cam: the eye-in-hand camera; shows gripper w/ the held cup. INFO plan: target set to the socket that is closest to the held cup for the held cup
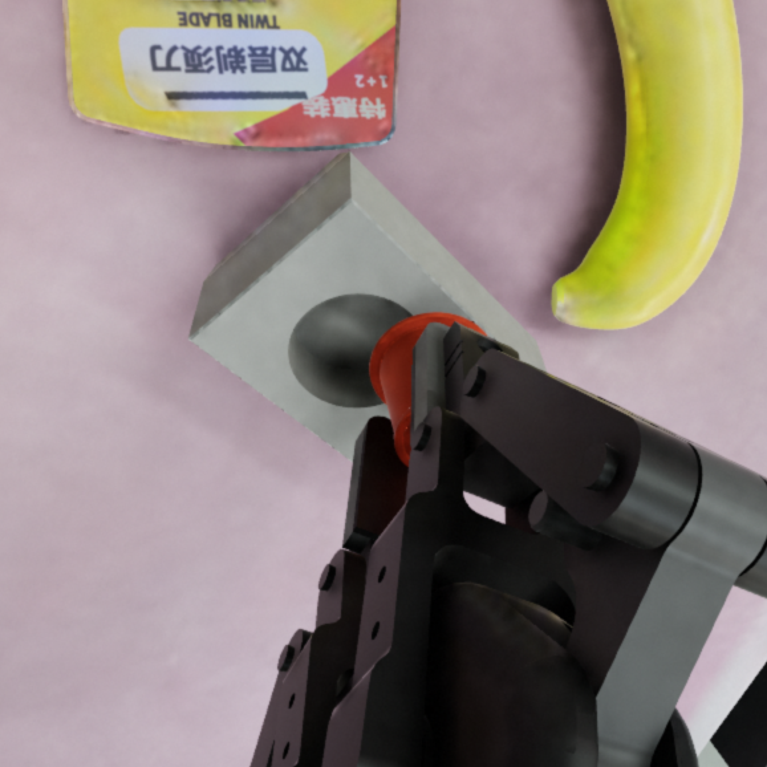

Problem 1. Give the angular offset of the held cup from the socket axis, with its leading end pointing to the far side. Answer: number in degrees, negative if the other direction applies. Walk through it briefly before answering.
If it were straight, the held cup would be seen about 36° from end-on
It's seen about 35° from end-on
Its back end leans 36 - 35 = 1° to the near side, so its leading end points to the far side
Answer: +1
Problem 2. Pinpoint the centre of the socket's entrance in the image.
(358, 353)
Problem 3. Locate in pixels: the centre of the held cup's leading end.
(433, 365)
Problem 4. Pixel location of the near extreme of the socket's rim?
(351, 294)
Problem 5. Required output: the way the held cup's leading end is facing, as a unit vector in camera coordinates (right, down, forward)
[-0.12, -0.55, 0.82]
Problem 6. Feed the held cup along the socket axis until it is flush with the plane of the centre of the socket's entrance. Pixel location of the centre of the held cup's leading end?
(430, 347)
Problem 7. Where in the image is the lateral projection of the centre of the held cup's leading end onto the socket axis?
(359, 371)
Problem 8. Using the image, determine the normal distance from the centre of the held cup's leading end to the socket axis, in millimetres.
18.0 mm
